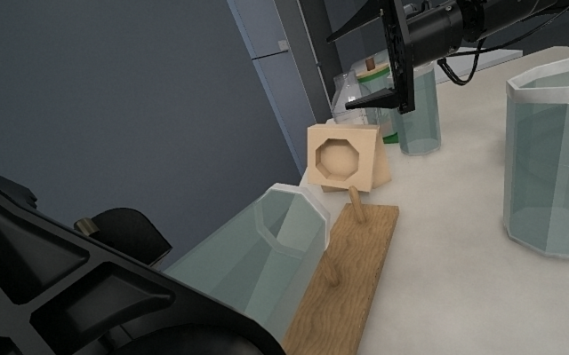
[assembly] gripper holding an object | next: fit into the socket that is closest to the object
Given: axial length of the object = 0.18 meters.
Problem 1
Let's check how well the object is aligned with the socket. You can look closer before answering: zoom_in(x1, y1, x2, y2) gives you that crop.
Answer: zoom_in(180, 65, 470, 355)
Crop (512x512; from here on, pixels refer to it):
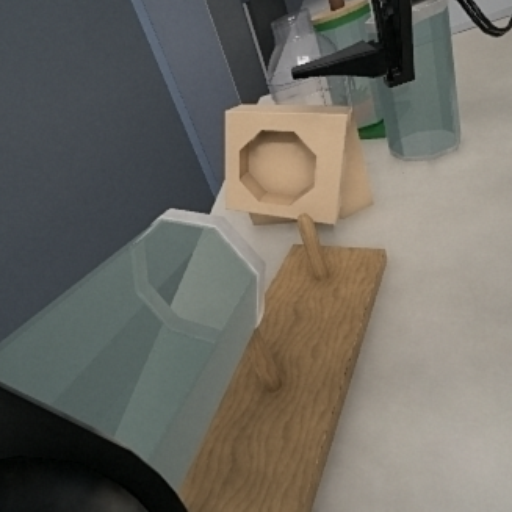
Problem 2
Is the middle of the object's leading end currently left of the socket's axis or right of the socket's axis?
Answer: Right
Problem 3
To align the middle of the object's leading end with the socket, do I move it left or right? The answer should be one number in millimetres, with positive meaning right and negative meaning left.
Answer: -6.3
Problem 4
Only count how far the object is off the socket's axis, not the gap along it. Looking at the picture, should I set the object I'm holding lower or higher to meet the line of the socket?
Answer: higher
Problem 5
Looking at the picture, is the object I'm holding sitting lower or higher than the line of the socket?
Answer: lower
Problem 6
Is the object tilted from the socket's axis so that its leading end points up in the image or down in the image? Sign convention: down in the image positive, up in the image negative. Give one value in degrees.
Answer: -0.8
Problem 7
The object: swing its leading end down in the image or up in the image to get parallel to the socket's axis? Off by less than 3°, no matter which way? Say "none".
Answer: none
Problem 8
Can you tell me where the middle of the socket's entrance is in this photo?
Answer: (275, 168)
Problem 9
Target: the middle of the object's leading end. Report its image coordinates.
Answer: (199, 273)
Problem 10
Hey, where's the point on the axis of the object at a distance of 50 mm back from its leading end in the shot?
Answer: (154, 327)
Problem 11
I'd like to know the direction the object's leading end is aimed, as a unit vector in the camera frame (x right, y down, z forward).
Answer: [0.45, -0.35, 0.82]
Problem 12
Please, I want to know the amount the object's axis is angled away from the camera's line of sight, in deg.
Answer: 41.2°
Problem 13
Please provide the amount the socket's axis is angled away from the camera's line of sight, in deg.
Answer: 20.9°
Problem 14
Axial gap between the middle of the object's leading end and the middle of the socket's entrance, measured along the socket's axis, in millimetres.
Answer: Can't tell exactly at this size: probably 177 to 218 mm. A closer look would settle it.
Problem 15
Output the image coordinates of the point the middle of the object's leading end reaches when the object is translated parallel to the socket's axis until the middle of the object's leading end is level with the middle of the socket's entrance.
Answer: (281, 173)
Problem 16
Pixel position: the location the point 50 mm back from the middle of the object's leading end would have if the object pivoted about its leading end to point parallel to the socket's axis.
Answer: (155, 326)
